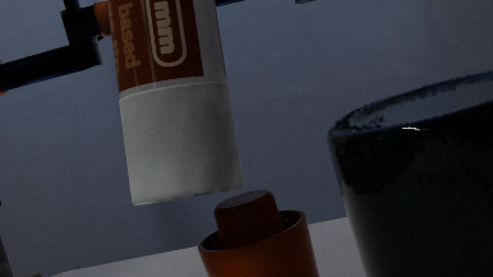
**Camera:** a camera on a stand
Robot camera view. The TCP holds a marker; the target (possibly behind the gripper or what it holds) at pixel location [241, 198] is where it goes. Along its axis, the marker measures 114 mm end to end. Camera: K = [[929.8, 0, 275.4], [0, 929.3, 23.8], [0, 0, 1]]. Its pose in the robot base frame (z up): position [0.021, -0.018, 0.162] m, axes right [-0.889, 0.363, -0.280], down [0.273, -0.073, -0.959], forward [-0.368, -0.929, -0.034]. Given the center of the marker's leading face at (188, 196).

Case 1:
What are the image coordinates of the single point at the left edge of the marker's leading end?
(132, 205)
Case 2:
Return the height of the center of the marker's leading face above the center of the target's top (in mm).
4
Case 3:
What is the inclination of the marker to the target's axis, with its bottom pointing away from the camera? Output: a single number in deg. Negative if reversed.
-11.9
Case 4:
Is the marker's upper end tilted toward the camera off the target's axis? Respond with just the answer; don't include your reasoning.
no
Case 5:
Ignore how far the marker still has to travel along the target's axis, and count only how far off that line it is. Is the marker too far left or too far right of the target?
left
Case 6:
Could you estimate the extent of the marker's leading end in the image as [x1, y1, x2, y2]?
[132, 187, 244, 205]
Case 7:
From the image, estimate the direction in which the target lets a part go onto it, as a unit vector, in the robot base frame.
[0.00, 0.00, -1.00]
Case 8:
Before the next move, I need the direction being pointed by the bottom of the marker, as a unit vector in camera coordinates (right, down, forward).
[0.16, 0.97, -0.19]
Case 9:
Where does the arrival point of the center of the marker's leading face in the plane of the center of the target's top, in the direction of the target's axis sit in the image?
(195, 218)
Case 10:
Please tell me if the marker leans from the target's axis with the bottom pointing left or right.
left
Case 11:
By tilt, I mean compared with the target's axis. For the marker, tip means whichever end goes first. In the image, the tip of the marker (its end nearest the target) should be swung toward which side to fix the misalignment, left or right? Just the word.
right
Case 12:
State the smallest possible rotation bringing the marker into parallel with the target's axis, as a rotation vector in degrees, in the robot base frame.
[-9, 11, 0]
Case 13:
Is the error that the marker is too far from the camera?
No
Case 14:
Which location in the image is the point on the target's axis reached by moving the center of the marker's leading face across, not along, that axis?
(235, 177)
